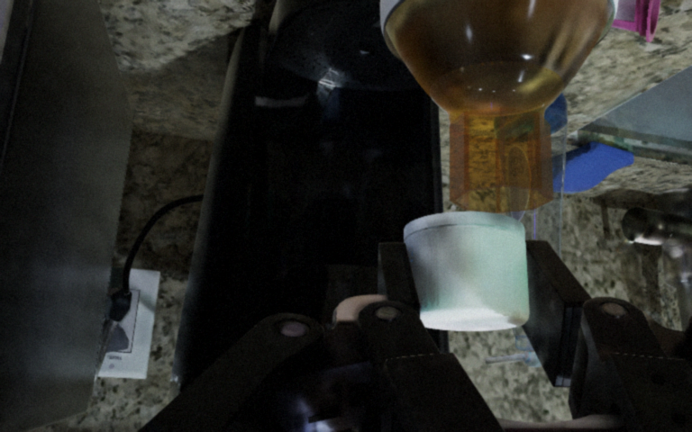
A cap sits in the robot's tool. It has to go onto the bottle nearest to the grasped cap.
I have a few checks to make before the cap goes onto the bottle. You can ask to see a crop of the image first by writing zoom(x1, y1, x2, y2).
zoom(330, 60, 640, 370)
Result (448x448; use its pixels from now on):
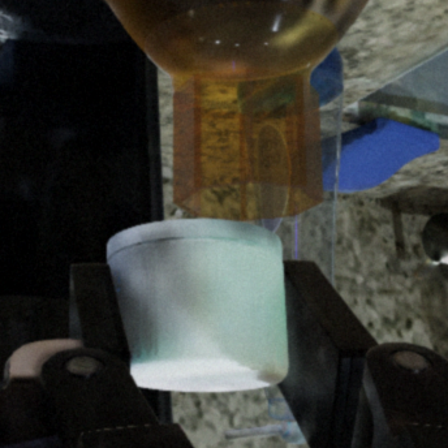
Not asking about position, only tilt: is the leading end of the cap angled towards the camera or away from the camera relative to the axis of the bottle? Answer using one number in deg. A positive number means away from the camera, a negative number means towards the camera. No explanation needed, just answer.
4
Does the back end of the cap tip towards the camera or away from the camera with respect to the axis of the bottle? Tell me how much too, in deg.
Towards, 4 degrees
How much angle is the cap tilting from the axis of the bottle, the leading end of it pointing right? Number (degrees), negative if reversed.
-1
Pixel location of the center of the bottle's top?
(246, 202)
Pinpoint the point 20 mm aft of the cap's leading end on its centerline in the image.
(193, 353)
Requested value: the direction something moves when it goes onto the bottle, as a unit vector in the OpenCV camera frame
[0.05, -0.97, 0.25]
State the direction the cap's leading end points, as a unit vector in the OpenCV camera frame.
[0.05, -0.94, 0.33]
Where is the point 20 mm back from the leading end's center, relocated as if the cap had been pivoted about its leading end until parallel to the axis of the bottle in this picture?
(192, 354)
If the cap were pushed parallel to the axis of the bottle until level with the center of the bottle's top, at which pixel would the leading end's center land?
(192, 203)
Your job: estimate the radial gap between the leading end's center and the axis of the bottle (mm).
9.9 mm
